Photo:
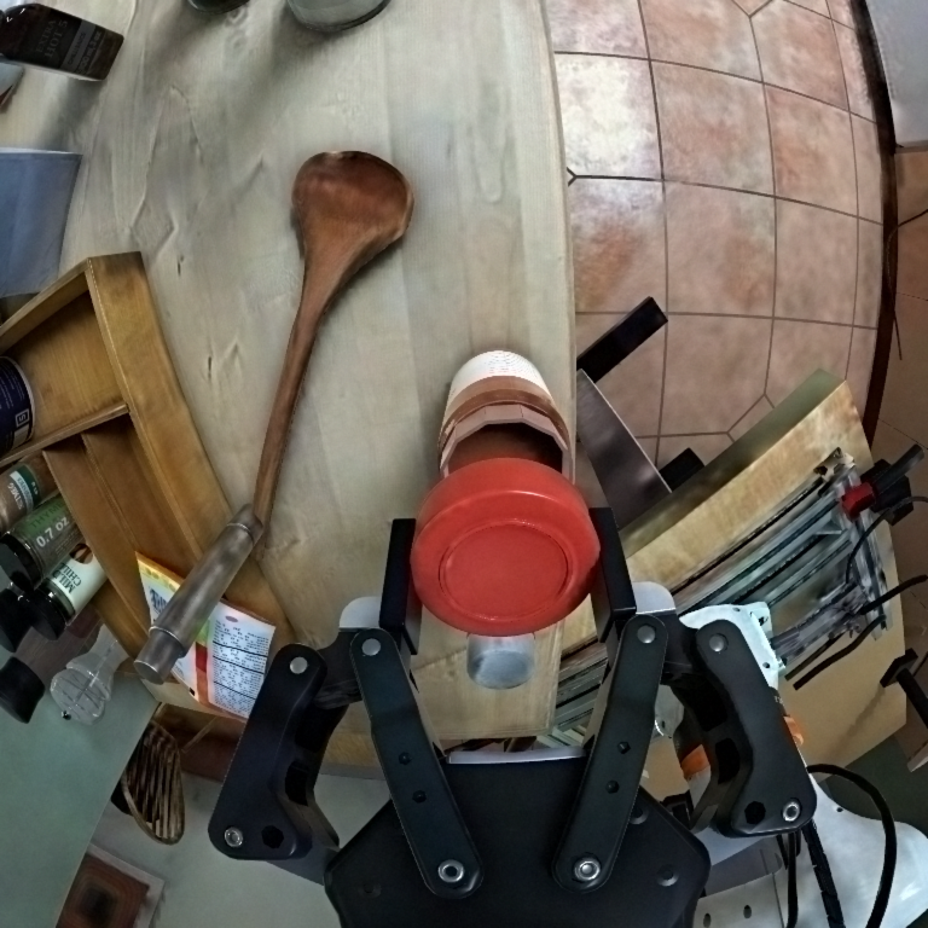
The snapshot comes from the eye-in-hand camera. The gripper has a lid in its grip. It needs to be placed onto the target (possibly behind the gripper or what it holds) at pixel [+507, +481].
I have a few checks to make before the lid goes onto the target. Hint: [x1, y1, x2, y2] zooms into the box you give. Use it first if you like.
[380, 320, 660, 600]
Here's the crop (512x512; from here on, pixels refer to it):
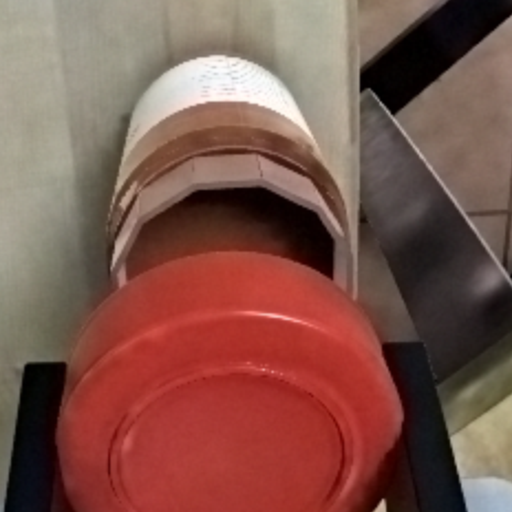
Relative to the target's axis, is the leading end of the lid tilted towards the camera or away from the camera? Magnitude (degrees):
0°
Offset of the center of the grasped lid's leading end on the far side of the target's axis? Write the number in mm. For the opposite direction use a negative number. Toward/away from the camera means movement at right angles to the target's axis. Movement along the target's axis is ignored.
4.4
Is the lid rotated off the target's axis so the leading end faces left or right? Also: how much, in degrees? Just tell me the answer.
left, 1°
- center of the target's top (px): (234, 293)
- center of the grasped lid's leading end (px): (225, 395)
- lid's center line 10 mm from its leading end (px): (228, 431)
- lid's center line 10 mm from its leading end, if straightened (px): (227, 431)
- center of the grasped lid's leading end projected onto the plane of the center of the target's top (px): (219, 314)
